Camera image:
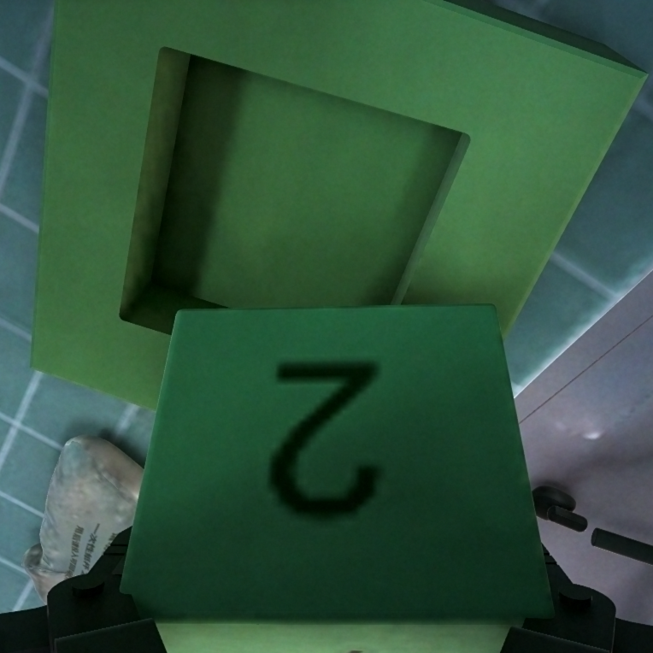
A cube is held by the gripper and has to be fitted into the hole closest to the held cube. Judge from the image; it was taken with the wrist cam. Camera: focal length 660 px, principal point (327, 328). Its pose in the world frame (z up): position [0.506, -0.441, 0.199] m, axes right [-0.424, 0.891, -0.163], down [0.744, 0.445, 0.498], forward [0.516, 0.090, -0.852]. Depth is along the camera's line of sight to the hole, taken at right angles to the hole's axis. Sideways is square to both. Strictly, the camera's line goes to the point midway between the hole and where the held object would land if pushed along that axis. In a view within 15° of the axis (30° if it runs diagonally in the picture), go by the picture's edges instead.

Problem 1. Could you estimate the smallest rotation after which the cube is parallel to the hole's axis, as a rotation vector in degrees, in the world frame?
[16, -16, 0]
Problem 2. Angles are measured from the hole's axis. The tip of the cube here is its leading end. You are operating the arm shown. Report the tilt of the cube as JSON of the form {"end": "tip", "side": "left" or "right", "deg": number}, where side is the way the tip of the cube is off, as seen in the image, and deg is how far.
{"end": "tip", "side": "left", "deg": 15}
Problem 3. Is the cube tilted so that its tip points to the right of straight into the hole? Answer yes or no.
no
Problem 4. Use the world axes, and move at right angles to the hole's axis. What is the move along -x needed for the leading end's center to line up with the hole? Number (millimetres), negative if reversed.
23
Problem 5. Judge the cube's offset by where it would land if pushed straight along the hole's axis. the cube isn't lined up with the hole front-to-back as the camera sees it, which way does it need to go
forward, toward the camera
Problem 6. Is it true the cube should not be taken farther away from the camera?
Yes
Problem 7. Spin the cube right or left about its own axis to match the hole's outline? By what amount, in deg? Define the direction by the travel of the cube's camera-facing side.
14° right
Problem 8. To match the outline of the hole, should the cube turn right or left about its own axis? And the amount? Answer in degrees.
14° right
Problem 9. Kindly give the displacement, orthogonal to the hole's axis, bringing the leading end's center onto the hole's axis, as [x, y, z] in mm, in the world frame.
[-22.7, -30.7, 0.0]
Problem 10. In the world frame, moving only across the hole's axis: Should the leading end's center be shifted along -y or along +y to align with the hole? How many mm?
31 mm -y
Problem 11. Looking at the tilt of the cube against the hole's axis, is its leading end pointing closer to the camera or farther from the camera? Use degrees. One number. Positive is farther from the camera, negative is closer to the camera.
-17
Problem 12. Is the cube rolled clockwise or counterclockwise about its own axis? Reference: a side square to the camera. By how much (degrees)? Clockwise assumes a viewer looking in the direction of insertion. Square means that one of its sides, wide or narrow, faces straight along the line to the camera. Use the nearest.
1° clockwise
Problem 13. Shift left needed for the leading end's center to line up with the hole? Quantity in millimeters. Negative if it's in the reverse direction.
28
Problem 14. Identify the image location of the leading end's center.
(331, 395)
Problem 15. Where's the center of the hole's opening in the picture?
(273, 238)
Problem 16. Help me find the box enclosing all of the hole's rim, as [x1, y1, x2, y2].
[118, 27, 472, 402]
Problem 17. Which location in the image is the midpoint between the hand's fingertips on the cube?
(329, 550)
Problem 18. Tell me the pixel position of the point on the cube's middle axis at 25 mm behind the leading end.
(330, 487)
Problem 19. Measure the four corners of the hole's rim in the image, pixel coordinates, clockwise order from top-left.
(162, 27), (472, 137), (359, 402), (118, 317)
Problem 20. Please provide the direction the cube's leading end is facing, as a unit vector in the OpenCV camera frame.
[0.02, -0.78, 0.62]
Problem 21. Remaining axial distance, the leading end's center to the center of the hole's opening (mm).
18 mm
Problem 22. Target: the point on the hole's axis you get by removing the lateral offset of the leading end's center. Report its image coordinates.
(255, 268)
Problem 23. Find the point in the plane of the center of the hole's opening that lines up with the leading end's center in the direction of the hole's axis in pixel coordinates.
(342, 356)
